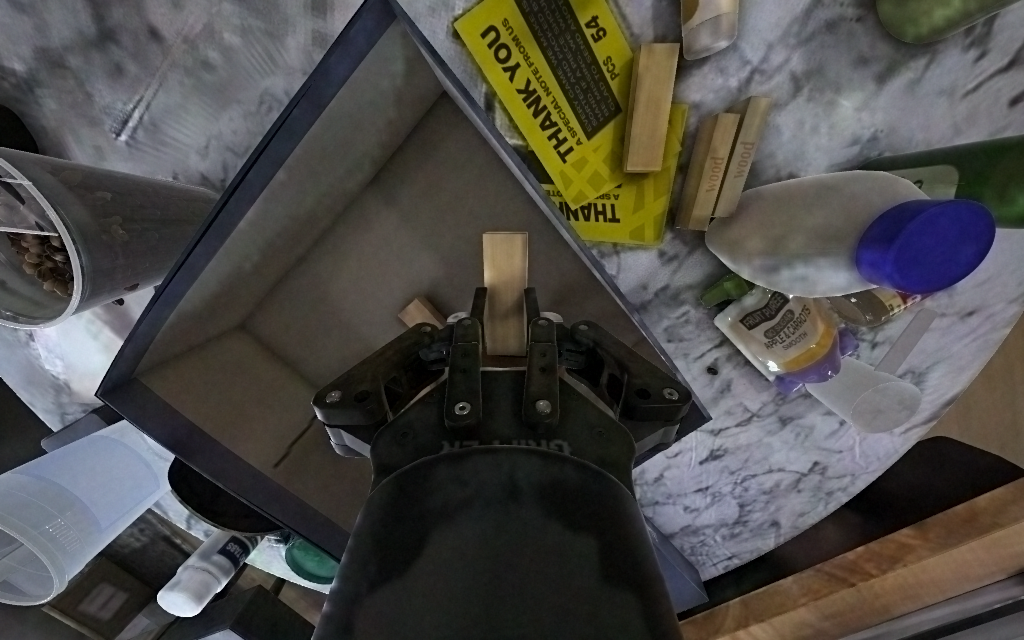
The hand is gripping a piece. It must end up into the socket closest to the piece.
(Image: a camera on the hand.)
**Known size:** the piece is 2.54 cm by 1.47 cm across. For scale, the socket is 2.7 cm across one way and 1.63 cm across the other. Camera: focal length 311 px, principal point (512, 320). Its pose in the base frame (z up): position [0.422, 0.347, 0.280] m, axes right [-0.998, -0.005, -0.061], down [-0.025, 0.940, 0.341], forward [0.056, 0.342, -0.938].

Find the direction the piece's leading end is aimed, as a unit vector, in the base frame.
[-0.01, 1.00, 0.01]

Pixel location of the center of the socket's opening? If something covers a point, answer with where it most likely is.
(516, 352)

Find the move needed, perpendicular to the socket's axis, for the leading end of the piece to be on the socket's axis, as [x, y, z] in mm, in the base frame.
[-5.7, 0.0, -5.5]

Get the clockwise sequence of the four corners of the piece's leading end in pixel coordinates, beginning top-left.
(490, 345), (526, 346), (525, 356), (486, 355)

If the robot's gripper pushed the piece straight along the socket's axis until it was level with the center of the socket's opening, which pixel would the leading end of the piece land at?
(507, 355)

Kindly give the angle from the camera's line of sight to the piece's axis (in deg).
65°

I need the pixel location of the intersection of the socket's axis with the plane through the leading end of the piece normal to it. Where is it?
(516, 347)

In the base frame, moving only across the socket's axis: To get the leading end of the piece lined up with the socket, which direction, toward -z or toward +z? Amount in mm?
-z, 6 mm

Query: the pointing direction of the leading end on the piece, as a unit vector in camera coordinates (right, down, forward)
[0.01, 0.94, 0.33]

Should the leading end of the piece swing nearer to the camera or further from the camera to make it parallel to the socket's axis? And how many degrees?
Further, 1°

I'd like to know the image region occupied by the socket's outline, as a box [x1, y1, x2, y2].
[494, 346, 536, 358]

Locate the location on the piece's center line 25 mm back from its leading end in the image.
(506, 315)

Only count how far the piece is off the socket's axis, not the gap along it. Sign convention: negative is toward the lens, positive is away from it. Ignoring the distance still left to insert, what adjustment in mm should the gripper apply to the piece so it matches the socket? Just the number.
5

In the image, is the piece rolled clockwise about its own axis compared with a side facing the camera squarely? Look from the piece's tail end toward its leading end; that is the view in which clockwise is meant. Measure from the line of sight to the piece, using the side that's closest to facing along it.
Yes

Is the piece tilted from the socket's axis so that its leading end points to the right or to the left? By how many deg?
Right, 1°

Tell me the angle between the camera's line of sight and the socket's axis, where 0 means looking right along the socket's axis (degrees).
64°

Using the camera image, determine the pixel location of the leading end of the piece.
(507, 350)
